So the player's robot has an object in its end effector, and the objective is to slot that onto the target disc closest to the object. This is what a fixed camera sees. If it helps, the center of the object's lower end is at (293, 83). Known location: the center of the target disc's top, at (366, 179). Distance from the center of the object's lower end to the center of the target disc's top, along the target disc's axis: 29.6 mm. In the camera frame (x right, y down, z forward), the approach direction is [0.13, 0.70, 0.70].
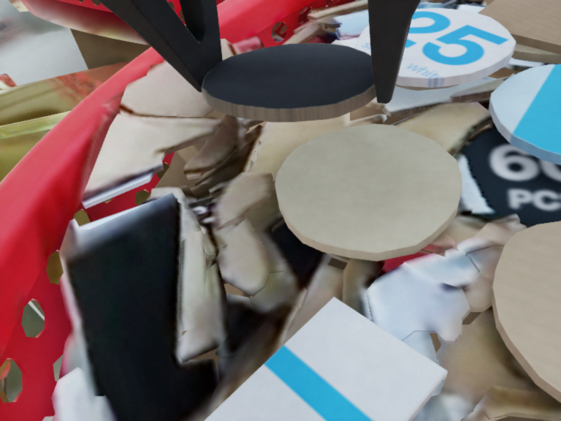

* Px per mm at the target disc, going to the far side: 2.1
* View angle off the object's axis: 68 deg
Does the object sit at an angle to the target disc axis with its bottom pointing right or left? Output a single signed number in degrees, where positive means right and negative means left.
-2
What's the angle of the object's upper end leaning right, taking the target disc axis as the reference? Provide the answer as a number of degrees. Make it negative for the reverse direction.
+2
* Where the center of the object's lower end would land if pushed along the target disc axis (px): (302, 159)
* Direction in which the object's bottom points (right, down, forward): [0.08, 0.81, 0.59]
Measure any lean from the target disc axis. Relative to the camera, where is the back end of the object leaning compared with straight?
Away from the camera
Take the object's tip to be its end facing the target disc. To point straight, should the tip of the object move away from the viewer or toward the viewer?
away
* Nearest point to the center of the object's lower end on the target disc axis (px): (366, 100)
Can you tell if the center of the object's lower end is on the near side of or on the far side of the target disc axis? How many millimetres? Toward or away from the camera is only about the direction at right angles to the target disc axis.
12.9 mm to the far side
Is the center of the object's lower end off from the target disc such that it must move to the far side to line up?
No
